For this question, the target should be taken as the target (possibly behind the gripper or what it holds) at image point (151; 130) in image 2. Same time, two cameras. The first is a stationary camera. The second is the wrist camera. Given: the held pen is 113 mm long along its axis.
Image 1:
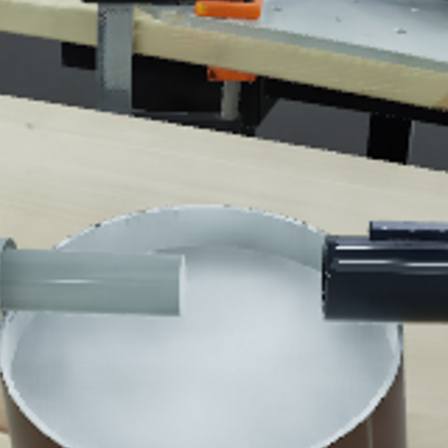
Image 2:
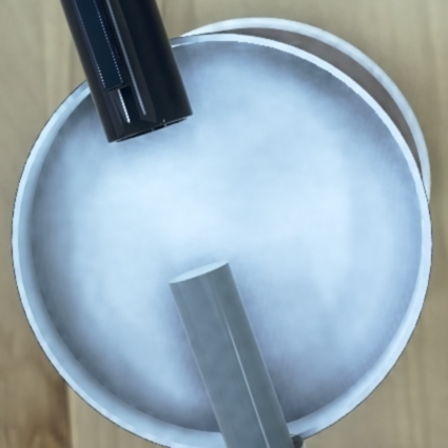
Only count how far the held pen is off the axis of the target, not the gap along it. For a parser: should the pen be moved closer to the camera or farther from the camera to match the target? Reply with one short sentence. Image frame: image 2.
It should be moved closer to the camera.
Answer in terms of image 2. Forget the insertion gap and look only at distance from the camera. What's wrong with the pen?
Too far from the camera.
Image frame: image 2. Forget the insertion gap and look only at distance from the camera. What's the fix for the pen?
Move it toward the camera.
